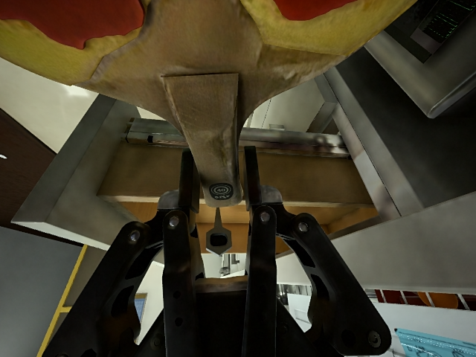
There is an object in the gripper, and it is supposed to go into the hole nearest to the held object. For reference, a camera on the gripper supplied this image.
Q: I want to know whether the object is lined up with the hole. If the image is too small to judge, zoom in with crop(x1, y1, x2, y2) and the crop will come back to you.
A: crop(80, 10, 350, 280)
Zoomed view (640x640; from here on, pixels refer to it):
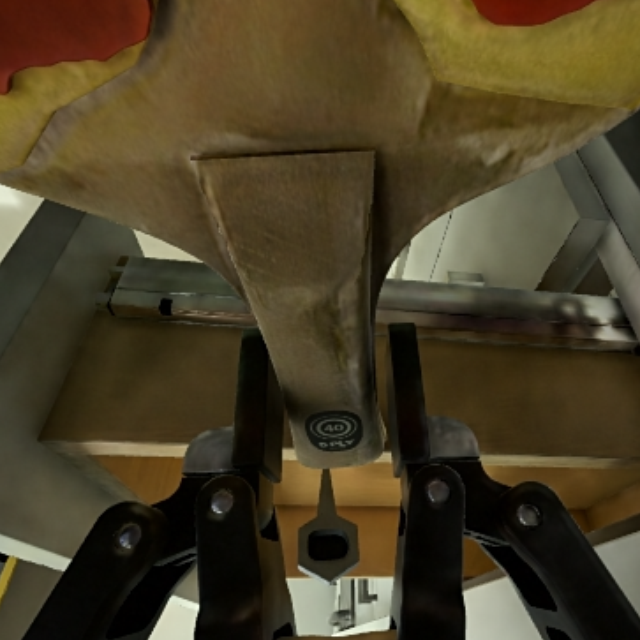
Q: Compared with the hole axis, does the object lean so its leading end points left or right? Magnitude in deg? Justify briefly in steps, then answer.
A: Leading end at [340, 438]
50 mm back along its center line: [329, 355]
If it were straight, that would be at [348, 355]
The difference has a component of 19.1 px left
At about 3.87 px/mm, that's 19.1 / 3.87 = 4.9 mm
Its rear end leans asin(4.9 / 50) = 6° that way, so its leading end points right
Answer: right, 6 degrees
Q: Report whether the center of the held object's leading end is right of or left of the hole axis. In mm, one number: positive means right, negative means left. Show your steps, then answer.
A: Leading end at [340, 438], hole at [328, 544]
Gap along the axis ≈ 208.7 mm
Pushed straight in, it lands at [331, 549]
Its miss has a component of 3.1 px right
Scale that way ≈ 1.23 px/mm
Offset = 3.1 / 1.23 = 2.5 mm
Answer: 2.5
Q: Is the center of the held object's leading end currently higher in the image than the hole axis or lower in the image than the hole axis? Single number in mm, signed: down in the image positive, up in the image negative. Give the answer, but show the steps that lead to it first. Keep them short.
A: Leading end at [340, 438], hole at [328, 544]
Gap along the axis ≈ 208.7 mm
Pushed straight in, it lands at [331, 549]
Its miss has a component of 5.5 px down in the image
Scale that way ≈ 1.28 px/mm
Offset = 5.5 / 1.28 = 4.3 mm
Answer: 4.3
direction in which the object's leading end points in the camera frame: [-0.01, 0.52, 0.86]
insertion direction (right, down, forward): [-0.11, 0.52, 0.85]
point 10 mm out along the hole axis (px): [328, 541]
